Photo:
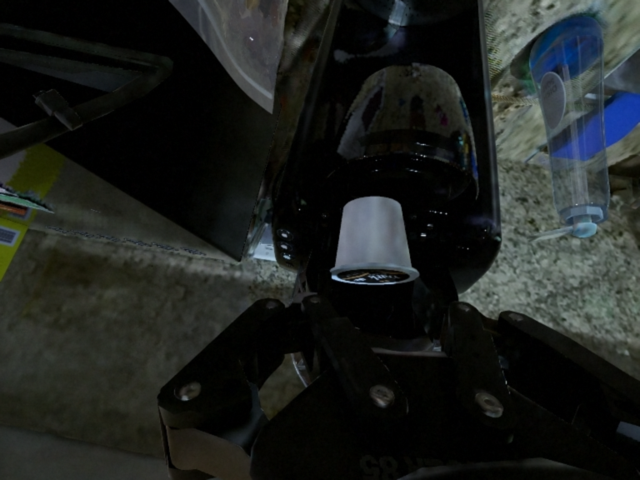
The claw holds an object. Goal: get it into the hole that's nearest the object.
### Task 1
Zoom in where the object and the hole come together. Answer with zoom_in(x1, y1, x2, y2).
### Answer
zoom_in(280, 100, 510, 330)
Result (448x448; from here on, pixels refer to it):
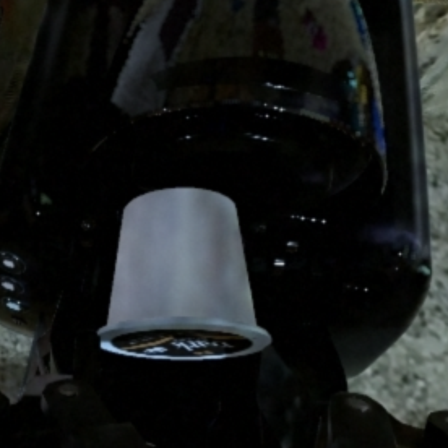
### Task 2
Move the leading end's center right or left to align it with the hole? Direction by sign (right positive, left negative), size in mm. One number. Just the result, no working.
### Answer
14.3
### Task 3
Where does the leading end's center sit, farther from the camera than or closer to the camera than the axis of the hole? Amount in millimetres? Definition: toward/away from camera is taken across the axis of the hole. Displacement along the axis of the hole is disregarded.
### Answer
Closer, 3.8 mm
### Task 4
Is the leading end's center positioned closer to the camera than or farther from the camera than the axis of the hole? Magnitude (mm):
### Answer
Closer, 3.8 mm
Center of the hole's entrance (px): [226, 187]
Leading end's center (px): [178, 213]
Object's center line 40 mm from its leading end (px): [180, 334]
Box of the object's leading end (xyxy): [123, 187, 236, 235]
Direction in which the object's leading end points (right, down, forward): [0.05, -0.95, 0.32]
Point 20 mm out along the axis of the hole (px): [220, 243]
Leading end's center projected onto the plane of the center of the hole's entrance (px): [182, 178]
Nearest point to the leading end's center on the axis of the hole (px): [222, 222]
